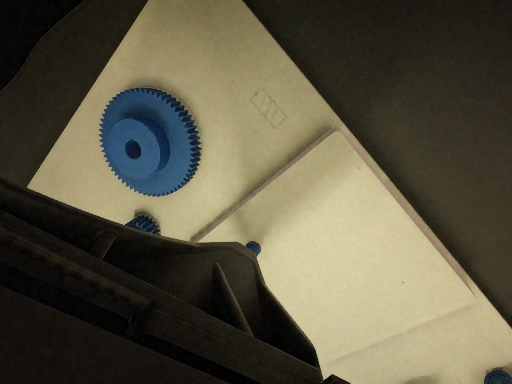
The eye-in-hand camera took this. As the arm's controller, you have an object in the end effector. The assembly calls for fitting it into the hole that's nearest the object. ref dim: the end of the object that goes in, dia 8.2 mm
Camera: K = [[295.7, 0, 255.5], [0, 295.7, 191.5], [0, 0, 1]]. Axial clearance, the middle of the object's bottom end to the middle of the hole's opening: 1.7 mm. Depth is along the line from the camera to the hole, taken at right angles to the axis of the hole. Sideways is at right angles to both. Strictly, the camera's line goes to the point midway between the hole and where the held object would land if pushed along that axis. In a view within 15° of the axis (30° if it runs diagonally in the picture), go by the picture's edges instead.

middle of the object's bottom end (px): (252, 249)
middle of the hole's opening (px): (253, 248)
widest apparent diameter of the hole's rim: 16 px
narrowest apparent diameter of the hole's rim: 13 px
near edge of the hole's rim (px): (256, 242)
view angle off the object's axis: 30°
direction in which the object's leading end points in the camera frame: [0.25, -0.26, 0.93]
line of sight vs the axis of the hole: 34°
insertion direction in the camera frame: [0.28, -0.32, 0.90]
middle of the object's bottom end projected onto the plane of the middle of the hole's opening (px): (253, 247)
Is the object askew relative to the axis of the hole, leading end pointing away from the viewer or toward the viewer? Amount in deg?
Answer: Unclear from this view: probably between 10° toward and 18° away. I'd look again from closer, or from another side.
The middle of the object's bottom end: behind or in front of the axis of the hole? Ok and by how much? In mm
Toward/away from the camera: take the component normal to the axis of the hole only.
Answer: 0.4 mm in front
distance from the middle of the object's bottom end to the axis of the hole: 0.4 mm
